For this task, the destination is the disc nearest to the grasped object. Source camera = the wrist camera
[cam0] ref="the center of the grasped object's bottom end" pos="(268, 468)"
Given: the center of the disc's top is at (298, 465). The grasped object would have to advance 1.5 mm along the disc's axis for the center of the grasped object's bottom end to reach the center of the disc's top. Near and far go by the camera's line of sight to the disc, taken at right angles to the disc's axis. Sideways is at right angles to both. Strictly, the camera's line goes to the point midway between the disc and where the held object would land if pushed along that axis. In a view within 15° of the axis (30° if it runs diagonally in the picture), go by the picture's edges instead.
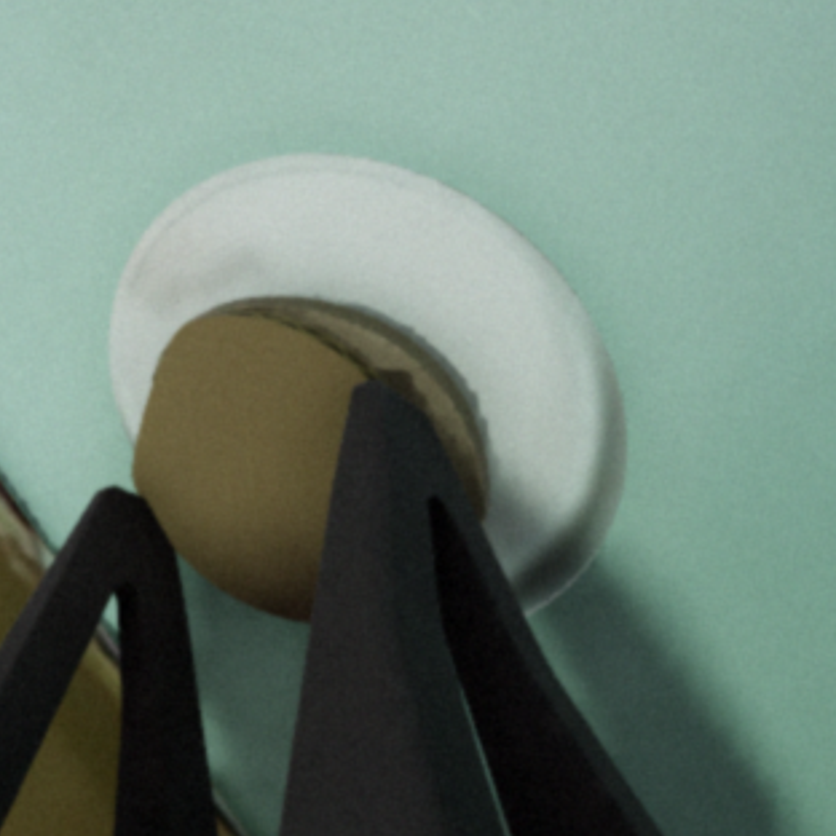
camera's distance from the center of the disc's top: 12.0 cm
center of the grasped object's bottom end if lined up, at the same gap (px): (294, 469)
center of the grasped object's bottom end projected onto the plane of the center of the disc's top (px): (272, 463)

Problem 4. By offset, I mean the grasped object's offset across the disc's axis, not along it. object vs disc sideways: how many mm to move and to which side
3.2 mm, right

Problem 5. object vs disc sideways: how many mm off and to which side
3.2 mm, left

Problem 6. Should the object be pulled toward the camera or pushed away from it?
pulled
